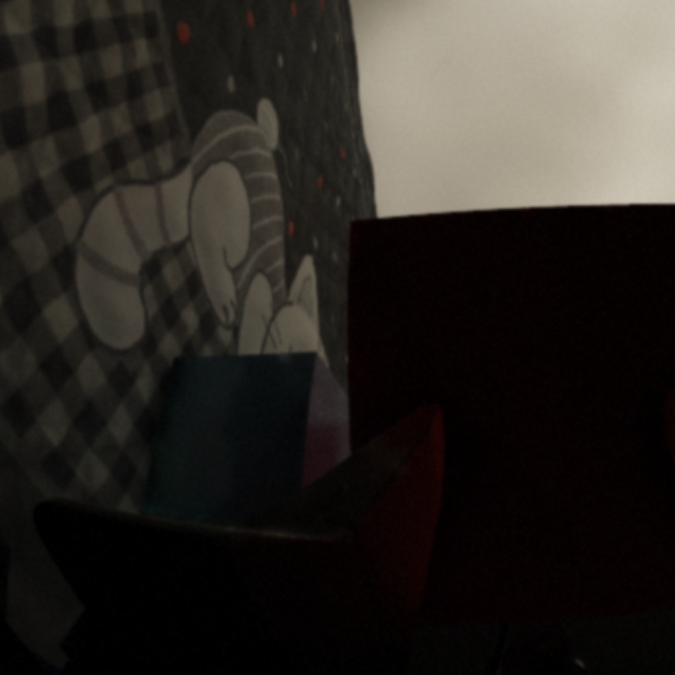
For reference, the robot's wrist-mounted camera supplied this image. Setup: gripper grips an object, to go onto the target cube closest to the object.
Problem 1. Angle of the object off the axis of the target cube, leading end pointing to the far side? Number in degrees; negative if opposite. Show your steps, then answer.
If it were straight, the object would be seen about 78° from end-on
It's seen about 77° from end-on
Its rear end leans 78 - 77 = 1° to the near side, so its leading end points to the far side
=> 1
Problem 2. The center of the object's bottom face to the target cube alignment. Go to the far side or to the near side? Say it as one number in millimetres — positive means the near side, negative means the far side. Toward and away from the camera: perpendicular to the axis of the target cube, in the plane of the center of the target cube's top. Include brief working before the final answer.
Leading end at (394, 422), target cube at (335, 461)
Gap along the axis ≈ 24.8 mm
Pushed straight on, it lands at (324, 423)
Its miss has a component of 10.2 px to the near side
Scale that way ≈ 0.93 px/mm
Offset = 10.2 / 0.93 = 11.0 mm
=> -11.0
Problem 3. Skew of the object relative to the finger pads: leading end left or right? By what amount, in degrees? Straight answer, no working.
left, 89°
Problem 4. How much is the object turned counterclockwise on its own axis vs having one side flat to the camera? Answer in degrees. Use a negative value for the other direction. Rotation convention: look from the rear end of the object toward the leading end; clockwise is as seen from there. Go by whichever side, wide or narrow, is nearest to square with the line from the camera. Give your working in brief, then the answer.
Across its leading end, its midline runs from (392, 276) to (403, 568)
Square to the camera, that would run from (392, 275) to (403, 568)
So it's rolled about 0°
=> 0
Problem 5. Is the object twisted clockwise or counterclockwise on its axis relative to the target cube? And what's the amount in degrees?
counterclockwise, 20°
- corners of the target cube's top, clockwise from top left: (317, 349), (362, 414), (355, 551), (298, 530)
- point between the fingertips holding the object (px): (556, 421)
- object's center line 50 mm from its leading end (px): (545, 415)
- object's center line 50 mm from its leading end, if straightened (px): (545, 415)
